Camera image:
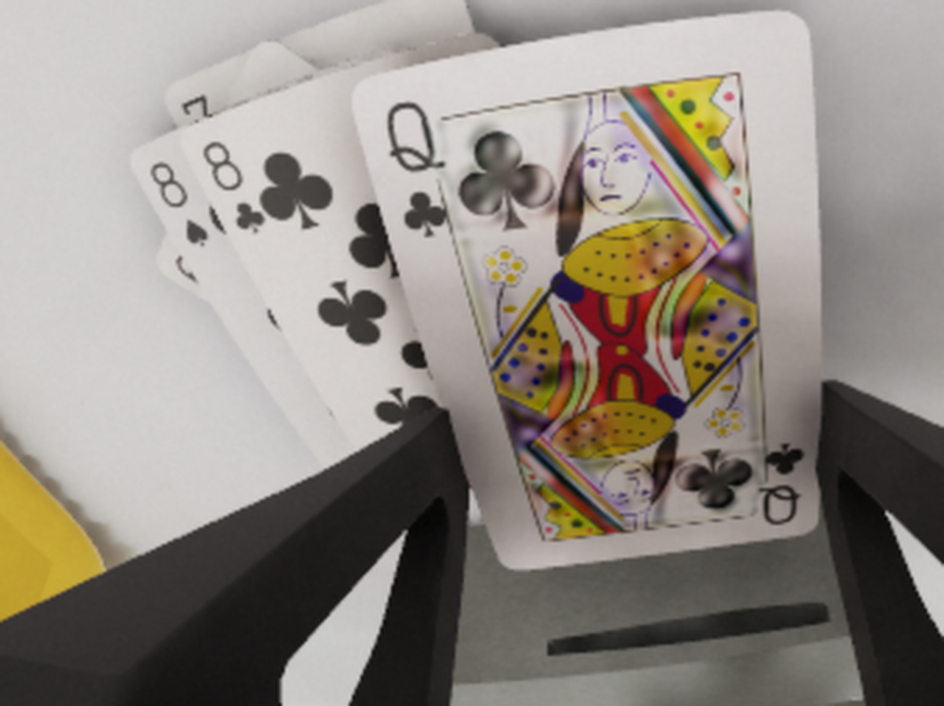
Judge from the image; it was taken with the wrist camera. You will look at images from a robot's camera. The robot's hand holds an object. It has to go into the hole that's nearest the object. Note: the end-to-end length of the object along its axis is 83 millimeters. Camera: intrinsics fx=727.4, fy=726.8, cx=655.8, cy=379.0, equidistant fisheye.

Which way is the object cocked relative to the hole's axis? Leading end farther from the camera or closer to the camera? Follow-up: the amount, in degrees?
Closer, 9°
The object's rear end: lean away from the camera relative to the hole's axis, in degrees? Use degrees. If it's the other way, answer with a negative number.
9
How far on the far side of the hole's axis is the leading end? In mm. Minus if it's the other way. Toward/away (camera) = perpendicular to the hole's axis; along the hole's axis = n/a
-2
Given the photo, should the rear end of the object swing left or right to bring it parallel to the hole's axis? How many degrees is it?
Left, 4°
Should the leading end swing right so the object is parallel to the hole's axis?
Yes
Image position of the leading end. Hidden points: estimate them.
(659, 554)
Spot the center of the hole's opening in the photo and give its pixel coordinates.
(685, 629)
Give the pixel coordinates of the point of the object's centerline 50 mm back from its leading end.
(611, 293)
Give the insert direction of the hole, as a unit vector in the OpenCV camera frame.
[0.16, 0.71, 0.68]
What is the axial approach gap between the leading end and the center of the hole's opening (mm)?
34 mm
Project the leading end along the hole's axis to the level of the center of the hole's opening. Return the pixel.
(686, 638)
